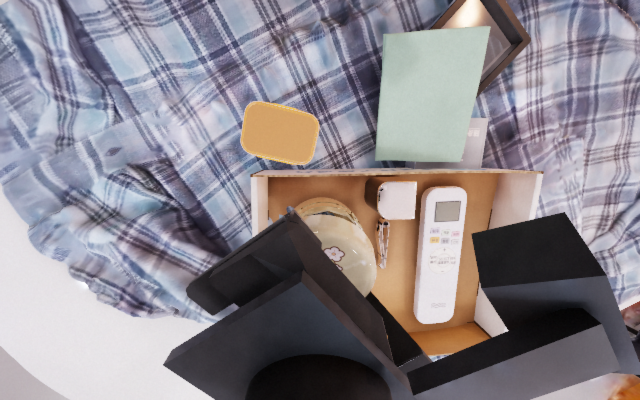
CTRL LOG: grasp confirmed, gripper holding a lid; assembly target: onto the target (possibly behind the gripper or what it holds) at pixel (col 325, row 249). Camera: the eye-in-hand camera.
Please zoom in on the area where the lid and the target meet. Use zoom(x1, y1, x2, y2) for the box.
zoom(250, 150, 410, 310)
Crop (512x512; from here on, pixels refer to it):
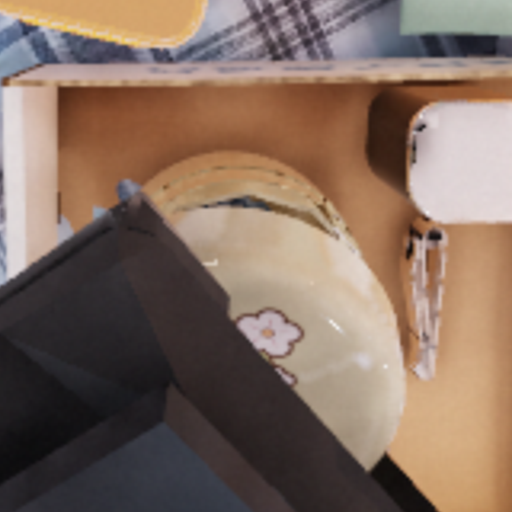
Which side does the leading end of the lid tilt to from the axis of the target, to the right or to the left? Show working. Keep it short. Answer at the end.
Leading end at (234, 345)
10 mm back along its center line: (230, 376)
If it were straight, that would be at (239, 366)
The difference has a component of 10.6 px to the left
At about 4.55 px/mm, that's 10.6 / 4.55 = 2.3 mm
Its rear end leans asin(2.3 / 10) = 13° that way, so its leading end points to the right
Answer: Right
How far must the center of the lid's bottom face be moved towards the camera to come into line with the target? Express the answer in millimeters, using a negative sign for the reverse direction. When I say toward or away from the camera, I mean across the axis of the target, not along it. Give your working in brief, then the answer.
Leading end at (234, 345), target at (242, 319)
Gap along the axis ≈ 18.9 mm
Pushed straight on, it lands at (226, 312)
Its miss has a component of 11.1 px nearer to the camera
Scale that way ≈ 3.6 px/mm
Offset = 11.1 / 3.6 = 3.1 mm
Answer: -3.1
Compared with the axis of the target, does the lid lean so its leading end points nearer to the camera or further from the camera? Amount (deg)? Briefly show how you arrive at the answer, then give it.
Leading end at (234, 345)
10 mm back along its center line: (230, 376)
If it were straight, that would be at (239, 366)
The difference has a component of 8.1 px further from the camera
At about 4.12 px/mm, that's 8.1 / 4.12 = 2.0 mm
Its rear end leans asin(2.0 / 10) = 12° that way, so its leading end points nearer to the camera
Answer: 12 deg nearer
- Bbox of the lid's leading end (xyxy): [76, 206, 398, 461]
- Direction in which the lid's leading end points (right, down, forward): [0.10, -0.45, 0.89]
